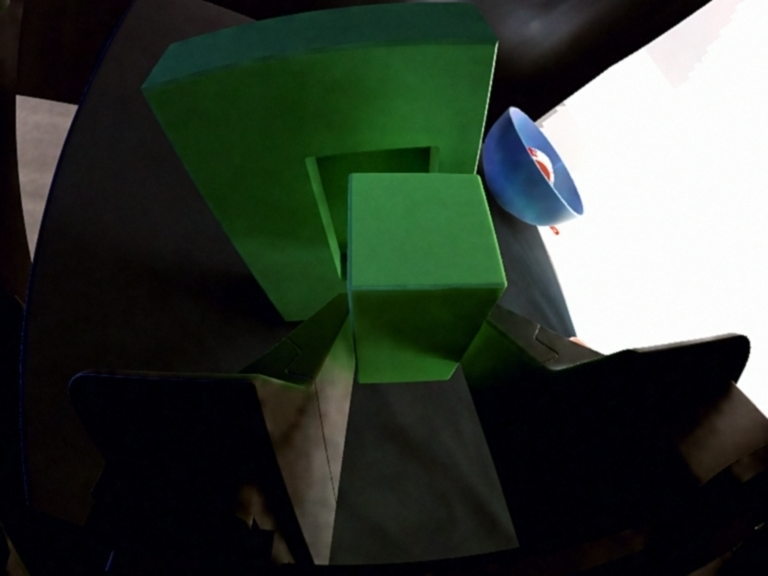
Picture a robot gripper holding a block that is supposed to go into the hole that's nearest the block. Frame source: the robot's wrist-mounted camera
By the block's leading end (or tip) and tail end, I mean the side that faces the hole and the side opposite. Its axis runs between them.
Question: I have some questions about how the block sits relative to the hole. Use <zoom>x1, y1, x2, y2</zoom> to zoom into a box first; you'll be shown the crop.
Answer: <zoom>160, 0, 630, 470</zoom>
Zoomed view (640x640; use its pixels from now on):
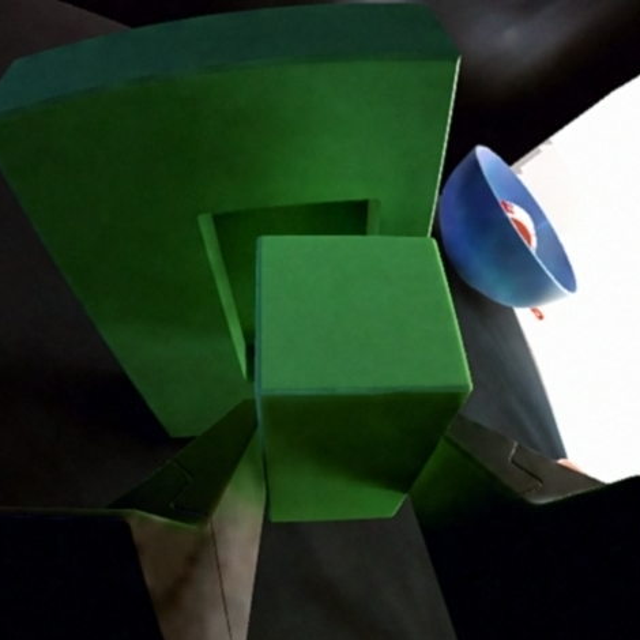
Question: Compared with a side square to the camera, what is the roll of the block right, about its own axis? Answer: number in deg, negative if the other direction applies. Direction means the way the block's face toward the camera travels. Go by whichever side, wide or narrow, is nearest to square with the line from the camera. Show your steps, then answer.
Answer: Across its leading end, its midline runs from (263, 343) to (403, 341)
Square to the camera, that would run from (263, 348) to (404, 335)
So it's rolled about 7° right
Final answer: 7
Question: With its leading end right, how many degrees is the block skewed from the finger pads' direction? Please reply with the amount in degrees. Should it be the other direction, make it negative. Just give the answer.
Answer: 0
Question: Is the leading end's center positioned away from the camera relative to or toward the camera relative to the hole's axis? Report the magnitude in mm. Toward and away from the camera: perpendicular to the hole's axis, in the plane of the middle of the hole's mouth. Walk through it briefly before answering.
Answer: Leading end at (334, 341), hole at (298, 309)
Gap along the axis ≈ 15.7 mm
Pushed straight in, it lands at (326, 281)
Its miss has a component of 24.6 px toward the camera
Scale that way ≈ 2.71 px/mm
Offset = 24.6 / 2.71 = 9.1 mm
Final answer: Toward, 9.1 mm
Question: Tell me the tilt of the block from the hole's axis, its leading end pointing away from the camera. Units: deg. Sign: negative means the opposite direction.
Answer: 2
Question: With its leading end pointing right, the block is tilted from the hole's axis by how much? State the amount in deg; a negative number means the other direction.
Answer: 1
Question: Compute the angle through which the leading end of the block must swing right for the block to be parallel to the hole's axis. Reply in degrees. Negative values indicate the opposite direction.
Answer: -1
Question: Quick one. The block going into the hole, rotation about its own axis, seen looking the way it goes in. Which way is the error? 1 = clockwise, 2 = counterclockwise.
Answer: 1
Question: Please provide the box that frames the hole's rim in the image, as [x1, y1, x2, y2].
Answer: [196, 198, 381, 382]
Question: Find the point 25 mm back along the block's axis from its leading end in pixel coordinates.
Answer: (343, 457)
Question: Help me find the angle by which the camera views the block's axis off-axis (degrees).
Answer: 55°
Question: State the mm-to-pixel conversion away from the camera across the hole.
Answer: 2.6
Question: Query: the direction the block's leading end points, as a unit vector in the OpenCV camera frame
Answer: [-0.04, -0.87, 0.49]
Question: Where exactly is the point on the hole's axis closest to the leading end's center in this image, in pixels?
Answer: (303, 367)
